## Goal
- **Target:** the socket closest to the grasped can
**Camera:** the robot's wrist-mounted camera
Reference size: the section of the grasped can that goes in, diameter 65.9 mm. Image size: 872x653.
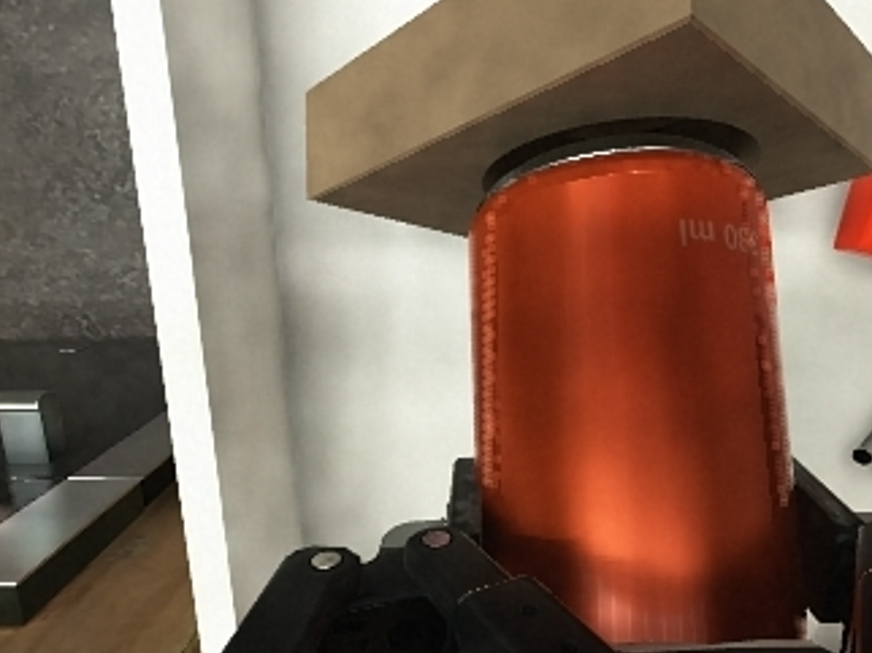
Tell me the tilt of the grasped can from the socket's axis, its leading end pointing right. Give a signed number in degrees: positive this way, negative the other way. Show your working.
Leading end at (608, 189)
50 mm back along its center line: (622, 402)
If it were straight, that would be at (617, 404)
The difference has a component of 5.0 px right
At about 4.56 px/mm, that's 5.0 / 4.56 = 1.1 mm
Its rear end leans asin(1.1 / 50) = 1° that way, so its leading end points left
Answer: -1

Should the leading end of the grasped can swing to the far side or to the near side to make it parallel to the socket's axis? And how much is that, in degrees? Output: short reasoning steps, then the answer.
If it were straight, the grasped can would be seen about 71° from end-on
It's seen about 66° from end-on
Its rear end leans 71 - 66 = 5° to the near side, so its leading end points to the far side
Answer: Near side, 5°

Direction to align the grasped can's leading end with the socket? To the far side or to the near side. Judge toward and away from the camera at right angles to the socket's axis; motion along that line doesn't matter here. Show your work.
Leading end at (608, 189), socket at (615, 177)
Gap along the axis ≈ 6.9 mm
Pushed straight in, it lands at (606, 159)
Its miss has a component of 18.0 px to the near side
Scale that way ≈ 1.49 px/mm
Offset = 18.0 / 1.49 = 12.1 mm
Answer: Far side

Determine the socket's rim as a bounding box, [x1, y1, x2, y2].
[481, 116, 760, 217]

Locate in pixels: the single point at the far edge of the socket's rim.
(616, 216)

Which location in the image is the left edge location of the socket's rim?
(484, 191)

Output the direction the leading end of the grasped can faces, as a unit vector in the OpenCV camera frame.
[-0.03, -0.99, 0.14]

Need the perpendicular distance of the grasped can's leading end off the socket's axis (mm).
12.2 mm
